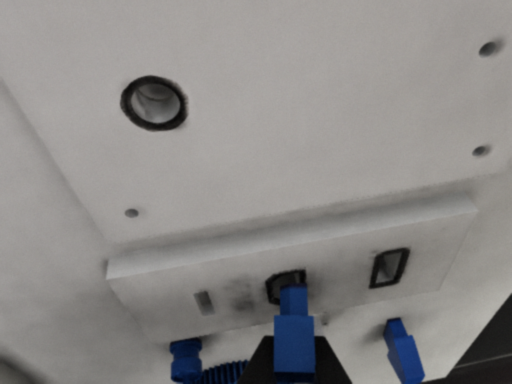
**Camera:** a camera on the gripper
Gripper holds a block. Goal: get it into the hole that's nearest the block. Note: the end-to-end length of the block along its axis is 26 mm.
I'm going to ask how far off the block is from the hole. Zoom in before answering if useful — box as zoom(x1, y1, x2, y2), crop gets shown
zoom(150, 184, 350, 384)
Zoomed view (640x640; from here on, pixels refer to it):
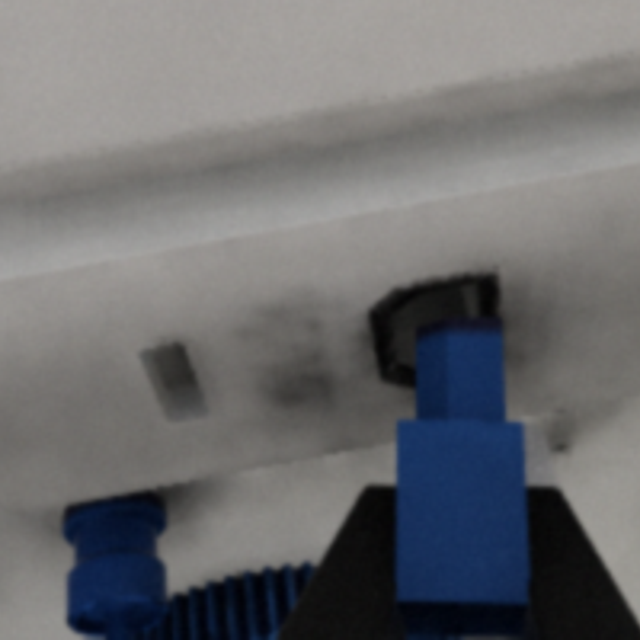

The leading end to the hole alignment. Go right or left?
left

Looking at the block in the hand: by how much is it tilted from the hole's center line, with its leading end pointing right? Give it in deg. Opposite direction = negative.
13

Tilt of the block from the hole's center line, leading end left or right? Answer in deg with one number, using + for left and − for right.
-13

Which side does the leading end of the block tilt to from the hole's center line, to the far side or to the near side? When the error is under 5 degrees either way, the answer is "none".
near side

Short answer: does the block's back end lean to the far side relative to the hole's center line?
yes

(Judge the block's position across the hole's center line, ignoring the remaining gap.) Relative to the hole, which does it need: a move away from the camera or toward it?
away

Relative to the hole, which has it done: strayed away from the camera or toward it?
toward
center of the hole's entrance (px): (438,334)
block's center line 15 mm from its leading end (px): (461,494)
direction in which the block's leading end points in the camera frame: [0.04, -0.83, 0.56]
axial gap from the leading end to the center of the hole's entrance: 3.1 mm
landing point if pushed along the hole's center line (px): (453,321)
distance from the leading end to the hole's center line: 2.7 mm
